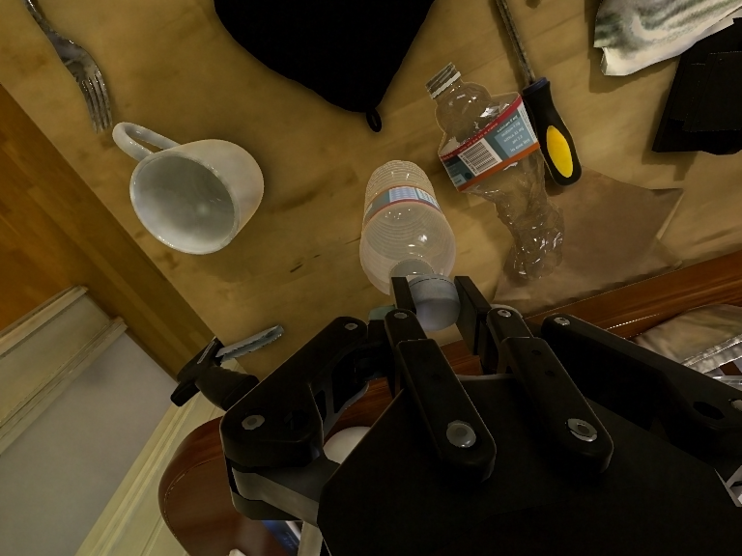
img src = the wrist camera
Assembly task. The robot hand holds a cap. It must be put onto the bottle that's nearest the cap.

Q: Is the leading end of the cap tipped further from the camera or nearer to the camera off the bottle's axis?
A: nearer
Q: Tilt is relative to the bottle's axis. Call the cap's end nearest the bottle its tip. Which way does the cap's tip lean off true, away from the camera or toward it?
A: Toward
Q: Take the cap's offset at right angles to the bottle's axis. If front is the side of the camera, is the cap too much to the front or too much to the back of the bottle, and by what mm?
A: Too much to the front, 8 mm.
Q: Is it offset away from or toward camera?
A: Toward
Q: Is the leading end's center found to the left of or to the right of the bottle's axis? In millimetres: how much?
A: right, 7 mm
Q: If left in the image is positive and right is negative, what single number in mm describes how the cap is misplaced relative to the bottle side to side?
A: -7 mm
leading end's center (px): (428, 292)
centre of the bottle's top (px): (413, 293)
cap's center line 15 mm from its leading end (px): (433, 316)
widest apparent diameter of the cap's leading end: 55 px
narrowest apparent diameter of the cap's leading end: 35 px
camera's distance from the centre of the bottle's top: 18.8 cm
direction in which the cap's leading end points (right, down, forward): [-0.05, -0.70, 0.71]
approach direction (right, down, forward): [0.02, -0.50, 0.87]
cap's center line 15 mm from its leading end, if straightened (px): (432, 310)
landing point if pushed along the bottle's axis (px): (425, 278)
